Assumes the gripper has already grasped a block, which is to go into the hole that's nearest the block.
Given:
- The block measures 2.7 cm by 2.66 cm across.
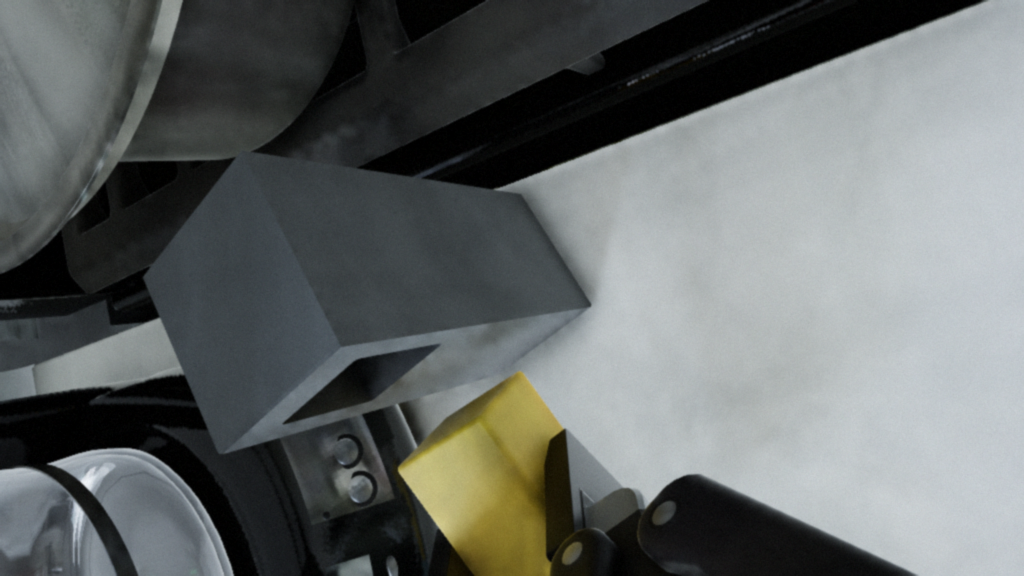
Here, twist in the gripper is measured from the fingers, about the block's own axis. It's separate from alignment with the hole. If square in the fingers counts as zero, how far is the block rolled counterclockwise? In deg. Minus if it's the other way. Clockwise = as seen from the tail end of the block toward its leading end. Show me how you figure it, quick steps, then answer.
Across its leading end, its midline runs from (421, 441) to (502, 389)
Square in the fingers, that would run from (417, 446) to (505, 385)
So it's rolled about 12° counterclockwise
So: 12
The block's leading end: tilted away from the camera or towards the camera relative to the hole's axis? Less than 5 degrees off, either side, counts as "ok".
Towards
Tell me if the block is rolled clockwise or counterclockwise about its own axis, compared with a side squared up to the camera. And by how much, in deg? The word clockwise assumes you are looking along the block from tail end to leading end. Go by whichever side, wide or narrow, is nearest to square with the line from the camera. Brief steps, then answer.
Across its leading end, its midline runs from (421, 441) to (502, 389)
Square to the camera, that would run from (413, 452) to (506, 382)
So it's rolled about 35° counterclockwise
So: Counterclockwise, 35 degrees
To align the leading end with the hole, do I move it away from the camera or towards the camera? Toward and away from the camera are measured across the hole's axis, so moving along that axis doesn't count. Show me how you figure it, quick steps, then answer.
Leading end at (460, 416), hole at (365, 382)
Gap along the axis ≈ 15.4 mm
Pushed straight in, it lands at (429, 359)
Its miss has a component of 10.4 px away from the camera
Scale that way ≈ 1.05 px/mm
Offset = 10.4 / 1.05 = 9.9 mm
So: Towards
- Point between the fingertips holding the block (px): (531, 510)
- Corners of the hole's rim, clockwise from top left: (280, 425), (356, 359), (443, 342), (372, 400)
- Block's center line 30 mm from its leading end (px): (536, 521)
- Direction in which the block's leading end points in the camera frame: [-0.59, -0.81, -0.01]
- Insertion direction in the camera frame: [-0.50, -0.83, 0.26]
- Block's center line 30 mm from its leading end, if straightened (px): (526, 536)
